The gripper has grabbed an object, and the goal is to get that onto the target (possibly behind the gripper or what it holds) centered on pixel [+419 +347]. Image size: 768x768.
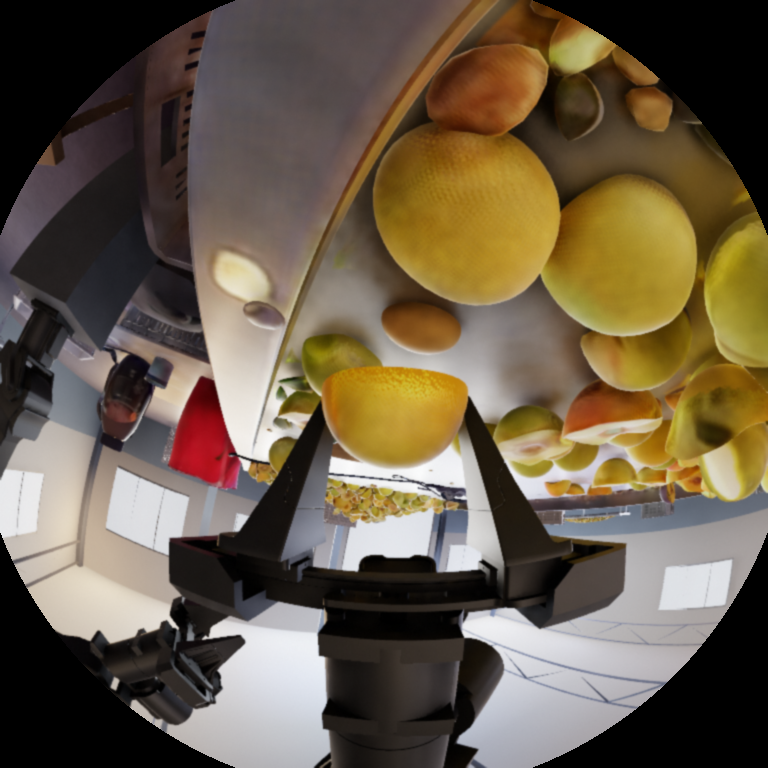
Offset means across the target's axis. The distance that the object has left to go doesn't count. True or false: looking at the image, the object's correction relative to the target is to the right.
True
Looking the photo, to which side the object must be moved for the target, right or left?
Right
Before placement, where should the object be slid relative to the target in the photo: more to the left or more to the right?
It should be slid more to the right.
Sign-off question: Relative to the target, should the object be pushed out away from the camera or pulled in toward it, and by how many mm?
In toward the camera, 9.8 mm
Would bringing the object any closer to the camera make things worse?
No
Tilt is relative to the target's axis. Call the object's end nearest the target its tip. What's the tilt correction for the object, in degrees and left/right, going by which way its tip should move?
7° right
